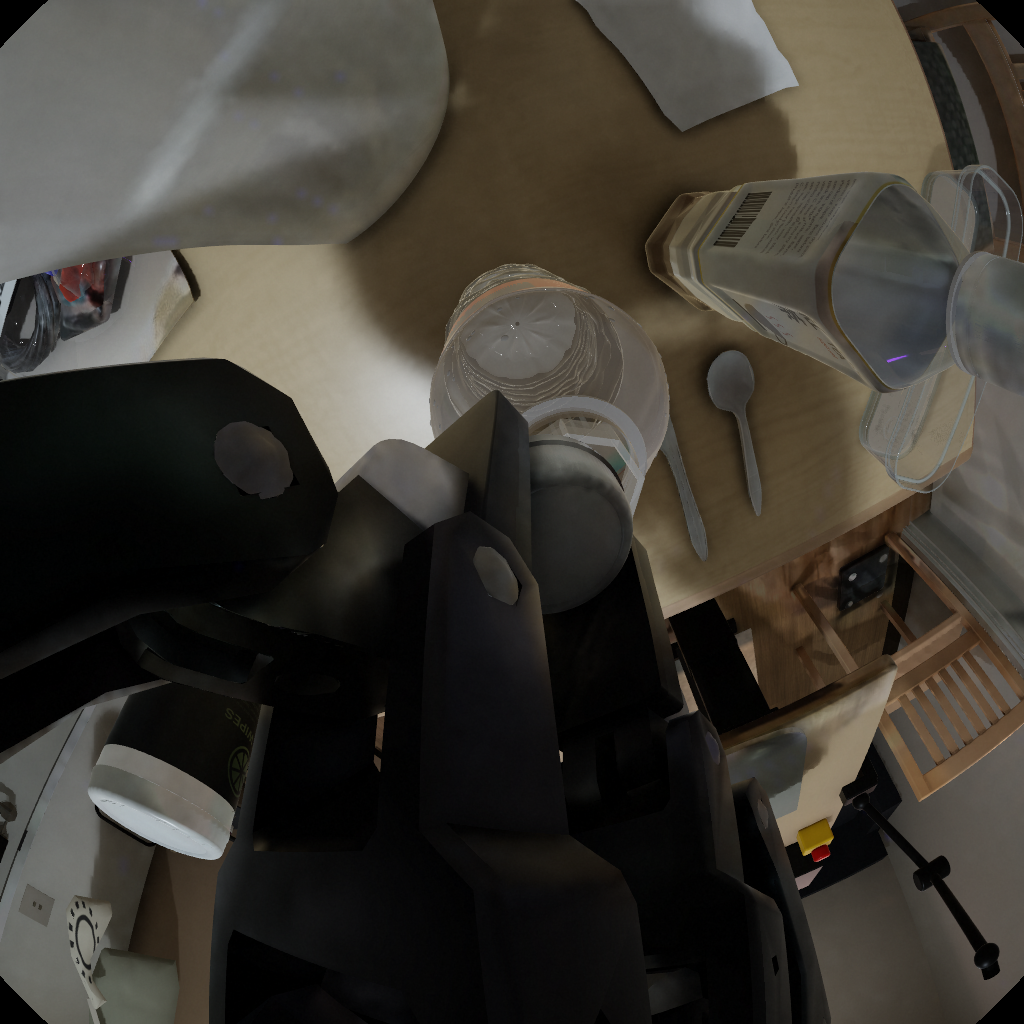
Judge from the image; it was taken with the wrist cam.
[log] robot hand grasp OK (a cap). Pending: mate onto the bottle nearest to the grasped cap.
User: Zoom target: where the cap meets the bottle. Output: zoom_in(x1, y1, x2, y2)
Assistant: zoom_in(310, 270, 700, 660)
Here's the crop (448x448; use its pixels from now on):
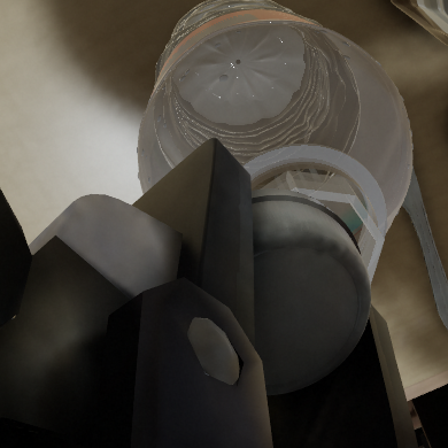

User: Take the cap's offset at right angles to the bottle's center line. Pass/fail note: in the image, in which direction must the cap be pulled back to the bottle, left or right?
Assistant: Right

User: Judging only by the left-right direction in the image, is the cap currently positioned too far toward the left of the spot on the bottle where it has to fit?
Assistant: Yes

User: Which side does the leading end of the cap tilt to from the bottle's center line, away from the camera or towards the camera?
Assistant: away

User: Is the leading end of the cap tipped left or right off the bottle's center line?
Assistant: left
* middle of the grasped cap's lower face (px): (262, 283)
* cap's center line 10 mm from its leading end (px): (280, 316)
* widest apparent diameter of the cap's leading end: 200 px
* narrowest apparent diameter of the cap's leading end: 170 px
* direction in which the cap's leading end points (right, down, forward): [-0.20, -0.42, 0.88]
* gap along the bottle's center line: 5.1 mm
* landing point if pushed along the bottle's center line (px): (258, 266)
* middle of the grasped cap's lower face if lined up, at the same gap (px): (315, 274)
